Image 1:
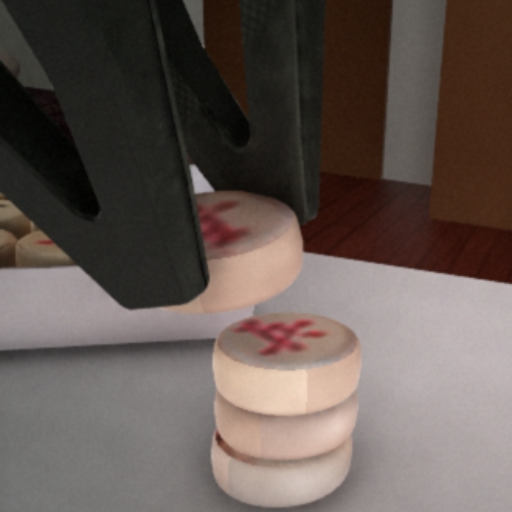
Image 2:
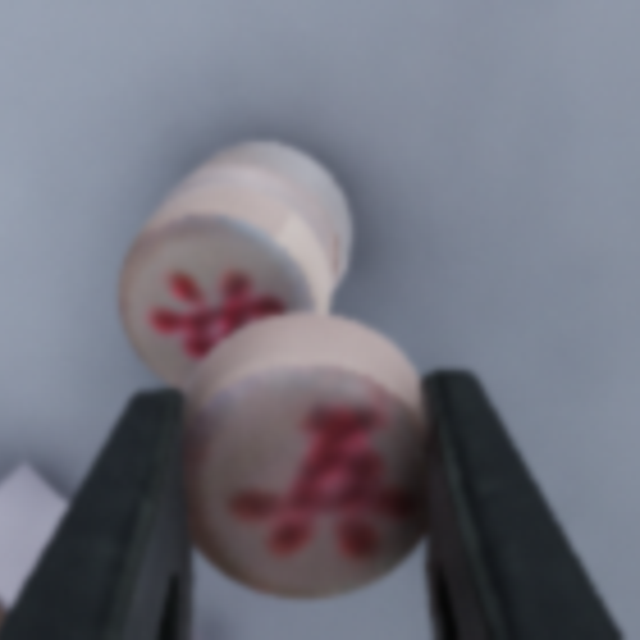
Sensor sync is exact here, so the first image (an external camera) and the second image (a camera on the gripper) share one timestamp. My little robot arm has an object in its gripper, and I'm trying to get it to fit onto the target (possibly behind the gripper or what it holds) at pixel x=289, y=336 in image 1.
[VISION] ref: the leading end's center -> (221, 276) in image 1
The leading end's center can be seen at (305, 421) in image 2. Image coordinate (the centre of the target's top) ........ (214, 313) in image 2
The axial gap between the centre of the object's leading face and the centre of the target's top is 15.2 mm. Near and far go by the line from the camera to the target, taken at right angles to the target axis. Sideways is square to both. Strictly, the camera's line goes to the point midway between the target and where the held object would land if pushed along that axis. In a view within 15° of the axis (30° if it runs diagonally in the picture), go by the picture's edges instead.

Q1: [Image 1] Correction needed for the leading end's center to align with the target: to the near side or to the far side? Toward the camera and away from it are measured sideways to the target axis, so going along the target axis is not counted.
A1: Far side
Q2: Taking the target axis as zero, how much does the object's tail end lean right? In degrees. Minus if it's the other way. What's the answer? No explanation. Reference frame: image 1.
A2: -8
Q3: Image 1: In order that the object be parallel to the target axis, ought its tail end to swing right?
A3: Yes
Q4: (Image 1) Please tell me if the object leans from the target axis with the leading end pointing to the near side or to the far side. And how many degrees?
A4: Far side, 8 degrees
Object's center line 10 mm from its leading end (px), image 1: (210, 220)
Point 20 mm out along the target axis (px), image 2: (158, 413)
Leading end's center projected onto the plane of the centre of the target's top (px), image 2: (329, 342)
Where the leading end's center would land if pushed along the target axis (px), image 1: (223, 359)
